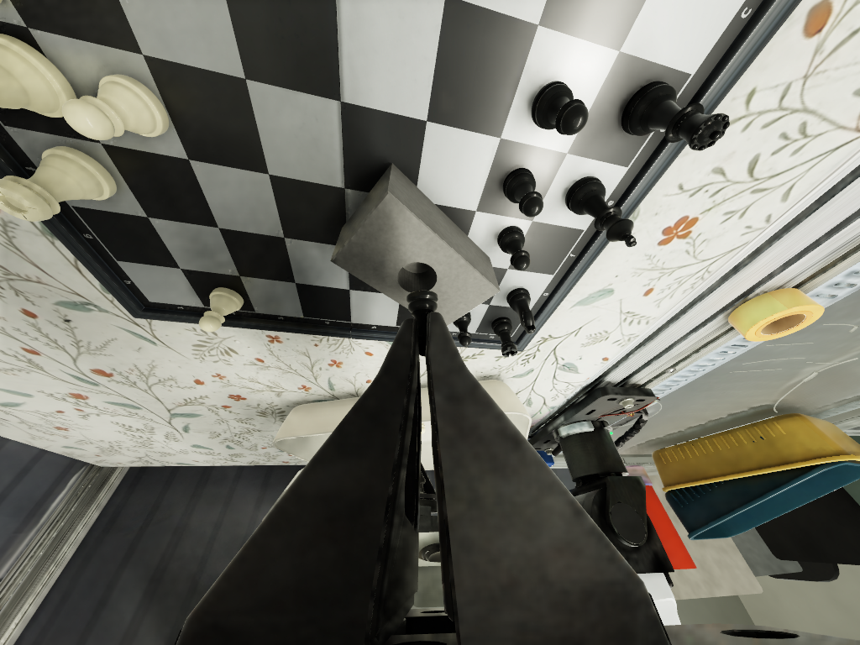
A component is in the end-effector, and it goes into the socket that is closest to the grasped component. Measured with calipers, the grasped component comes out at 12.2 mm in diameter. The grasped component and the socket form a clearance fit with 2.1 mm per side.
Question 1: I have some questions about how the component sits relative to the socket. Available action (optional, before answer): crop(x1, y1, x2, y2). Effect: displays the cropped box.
crop(350, 230, 500, 380)
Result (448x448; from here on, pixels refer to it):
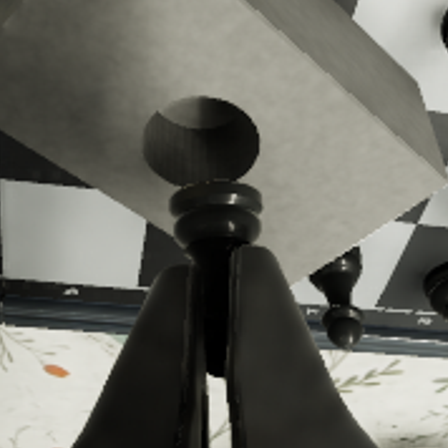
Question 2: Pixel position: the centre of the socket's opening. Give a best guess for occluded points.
(201, 145)
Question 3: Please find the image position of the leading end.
(215, 196)
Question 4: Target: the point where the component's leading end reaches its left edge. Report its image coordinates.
(169, 198)
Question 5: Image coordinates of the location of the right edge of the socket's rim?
(260, 145)
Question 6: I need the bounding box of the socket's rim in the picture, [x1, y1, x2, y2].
[141, 96, 260, 189]
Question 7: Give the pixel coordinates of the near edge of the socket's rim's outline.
(199, 96)
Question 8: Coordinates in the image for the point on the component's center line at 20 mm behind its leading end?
(223, 347)
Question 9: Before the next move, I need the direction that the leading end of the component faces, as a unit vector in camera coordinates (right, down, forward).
[-0.06, -0.96, 0.26]
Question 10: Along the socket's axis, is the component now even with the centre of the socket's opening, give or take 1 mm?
no
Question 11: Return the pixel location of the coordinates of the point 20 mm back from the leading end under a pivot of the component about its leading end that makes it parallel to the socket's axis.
(218, 316)
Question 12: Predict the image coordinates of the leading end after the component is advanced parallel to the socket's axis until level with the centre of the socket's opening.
(214, 148)
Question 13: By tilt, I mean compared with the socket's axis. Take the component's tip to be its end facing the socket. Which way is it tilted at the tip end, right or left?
left
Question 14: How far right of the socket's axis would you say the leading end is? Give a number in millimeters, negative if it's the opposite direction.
1.9
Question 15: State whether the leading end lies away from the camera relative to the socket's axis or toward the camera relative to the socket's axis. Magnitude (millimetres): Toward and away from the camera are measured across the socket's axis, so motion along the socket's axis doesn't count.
away, 0.5 mm
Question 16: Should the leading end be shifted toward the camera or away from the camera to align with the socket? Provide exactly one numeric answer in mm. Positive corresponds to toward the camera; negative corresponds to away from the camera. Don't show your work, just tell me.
0.5
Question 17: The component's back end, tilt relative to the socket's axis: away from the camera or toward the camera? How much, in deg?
away, 26.2°
